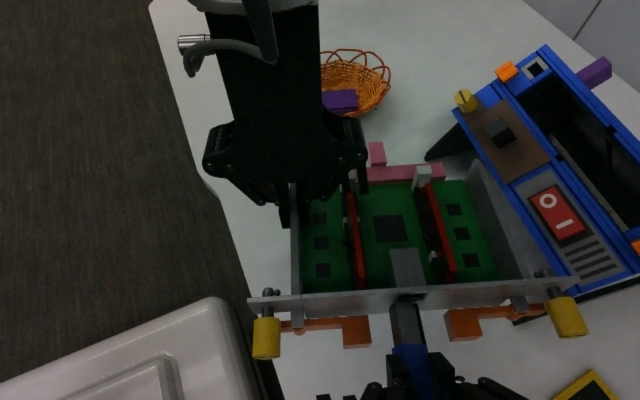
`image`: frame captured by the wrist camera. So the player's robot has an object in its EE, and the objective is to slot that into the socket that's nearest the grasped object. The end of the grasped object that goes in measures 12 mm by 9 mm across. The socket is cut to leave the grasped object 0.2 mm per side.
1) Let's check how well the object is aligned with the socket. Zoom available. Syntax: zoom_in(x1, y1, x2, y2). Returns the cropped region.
zoom_in(340, 280, 460, 400)
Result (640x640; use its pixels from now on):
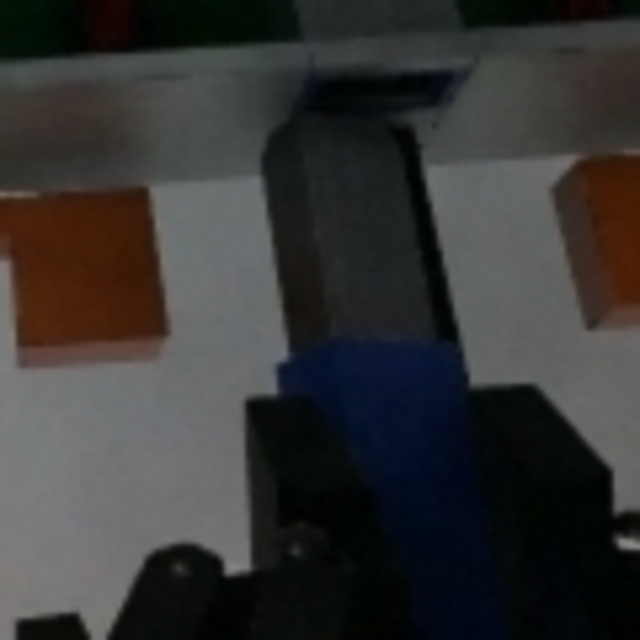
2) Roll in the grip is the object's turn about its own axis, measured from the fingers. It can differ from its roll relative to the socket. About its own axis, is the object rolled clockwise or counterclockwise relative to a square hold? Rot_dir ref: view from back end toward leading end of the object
Clockwise
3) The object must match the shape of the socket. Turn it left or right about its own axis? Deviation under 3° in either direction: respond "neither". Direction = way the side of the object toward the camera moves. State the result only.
Left
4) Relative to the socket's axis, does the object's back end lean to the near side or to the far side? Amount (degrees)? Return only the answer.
1° to the near side
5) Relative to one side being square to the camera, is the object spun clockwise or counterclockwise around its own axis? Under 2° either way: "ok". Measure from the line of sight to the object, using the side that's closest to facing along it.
Clockwise
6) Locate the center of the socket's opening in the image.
(379, 94)
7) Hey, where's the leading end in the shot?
(324, 125)
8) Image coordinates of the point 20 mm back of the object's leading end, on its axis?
(358, 322)
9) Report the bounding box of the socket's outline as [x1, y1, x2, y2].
[310, 74, 450, 113]
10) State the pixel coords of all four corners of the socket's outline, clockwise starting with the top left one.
(325, 81), (450, 74), (430, 106), (310, 113)
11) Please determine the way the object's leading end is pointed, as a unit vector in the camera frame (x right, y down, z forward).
[-0.04, -0.82, 0.58]
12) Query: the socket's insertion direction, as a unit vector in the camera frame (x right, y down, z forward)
[-0.05, -0.82, 0.57]
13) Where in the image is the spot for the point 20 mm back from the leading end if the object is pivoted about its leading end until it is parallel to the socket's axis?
(360, 322)
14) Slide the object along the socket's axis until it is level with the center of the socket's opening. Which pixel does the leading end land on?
(319, 101)
